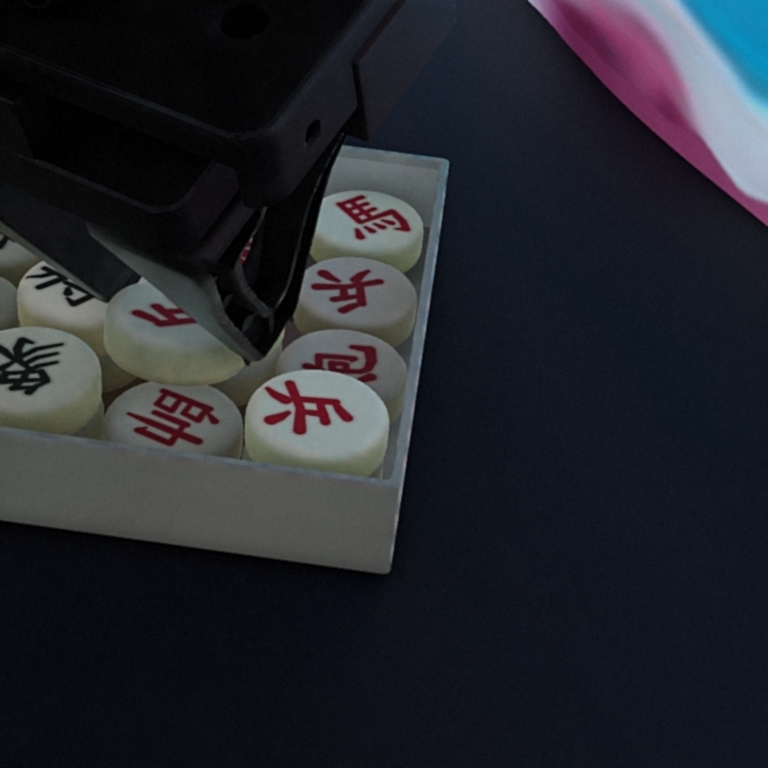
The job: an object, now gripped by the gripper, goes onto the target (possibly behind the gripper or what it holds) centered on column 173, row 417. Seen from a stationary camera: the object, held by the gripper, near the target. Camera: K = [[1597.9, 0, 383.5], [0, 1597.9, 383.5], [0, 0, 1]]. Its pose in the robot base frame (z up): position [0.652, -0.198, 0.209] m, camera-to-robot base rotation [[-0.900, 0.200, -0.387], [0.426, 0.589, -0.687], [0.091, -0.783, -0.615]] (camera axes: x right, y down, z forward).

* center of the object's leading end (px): (175, 353)
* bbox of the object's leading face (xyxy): [103, 317, 246, 390]
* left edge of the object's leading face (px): (103, 346)
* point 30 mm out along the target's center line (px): (175, 288)
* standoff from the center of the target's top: 15.5 mm
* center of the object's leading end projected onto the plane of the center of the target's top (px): (174, 417)
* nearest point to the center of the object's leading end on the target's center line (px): (174, 352)
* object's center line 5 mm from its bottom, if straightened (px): (176, 331)
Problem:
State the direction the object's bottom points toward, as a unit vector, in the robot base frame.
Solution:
[0.13, 0.09, -0.99]
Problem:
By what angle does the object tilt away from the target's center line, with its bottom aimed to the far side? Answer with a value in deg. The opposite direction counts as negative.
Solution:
-7.3
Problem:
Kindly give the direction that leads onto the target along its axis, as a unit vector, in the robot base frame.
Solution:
[0.00, 0.00, -1.00]
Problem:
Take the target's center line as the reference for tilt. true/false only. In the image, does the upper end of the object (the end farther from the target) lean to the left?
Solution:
false
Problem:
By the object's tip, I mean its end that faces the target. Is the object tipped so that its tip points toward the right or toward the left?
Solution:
Its tip points toward the left.
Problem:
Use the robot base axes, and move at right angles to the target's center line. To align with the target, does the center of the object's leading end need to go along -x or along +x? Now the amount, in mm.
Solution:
+x, 0.3 mm
